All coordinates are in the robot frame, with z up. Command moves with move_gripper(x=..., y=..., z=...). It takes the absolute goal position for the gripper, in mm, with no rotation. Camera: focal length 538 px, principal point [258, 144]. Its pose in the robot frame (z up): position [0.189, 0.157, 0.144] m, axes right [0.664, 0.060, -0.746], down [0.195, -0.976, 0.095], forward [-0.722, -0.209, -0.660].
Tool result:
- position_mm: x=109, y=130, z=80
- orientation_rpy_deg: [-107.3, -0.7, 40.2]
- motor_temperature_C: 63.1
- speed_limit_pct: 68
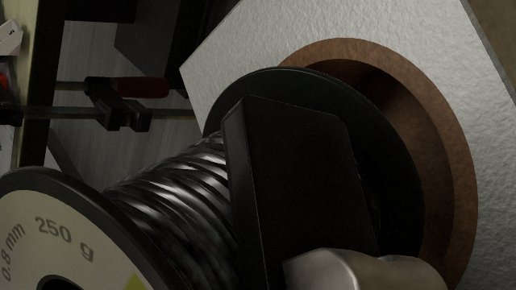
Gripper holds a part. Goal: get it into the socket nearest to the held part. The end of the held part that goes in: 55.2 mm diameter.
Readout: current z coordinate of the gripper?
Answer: 80
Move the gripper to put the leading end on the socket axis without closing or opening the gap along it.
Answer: move_gripper(x=109, y=129, z=80)
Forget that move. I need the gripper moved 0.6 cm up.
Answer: move_gripper(x=109, y=130, z=86)
